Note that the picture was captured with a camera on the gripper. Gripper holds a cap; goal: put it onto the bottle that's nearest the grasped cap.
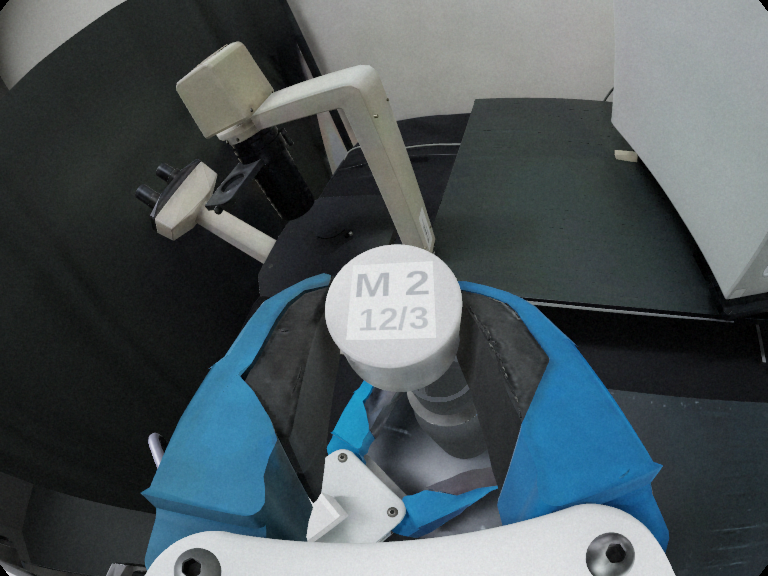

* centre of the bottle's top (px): (441, 364)
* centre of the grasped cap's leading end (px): (401, 334)
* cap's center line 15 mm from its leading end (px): (396, 316)
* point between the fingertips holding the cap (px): (398, 305)
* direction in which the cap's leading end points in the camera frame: [0.15, 0.50, 0.86]
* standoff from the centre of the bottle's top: 3.7 cm
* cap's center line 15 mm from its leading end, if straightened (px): (389, 312)
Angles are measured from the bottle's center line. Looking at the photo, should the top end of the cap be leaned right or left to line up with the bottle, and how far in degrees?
Left, 6°
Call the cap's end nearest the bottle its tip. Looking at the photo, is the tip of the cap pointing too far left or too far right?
It's pointing too far left.
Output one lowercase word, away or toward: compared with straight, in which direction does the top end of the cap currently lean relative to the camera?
toward
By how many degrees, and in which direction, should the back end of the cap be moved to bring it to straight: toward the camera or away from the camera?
9°, away from the camera
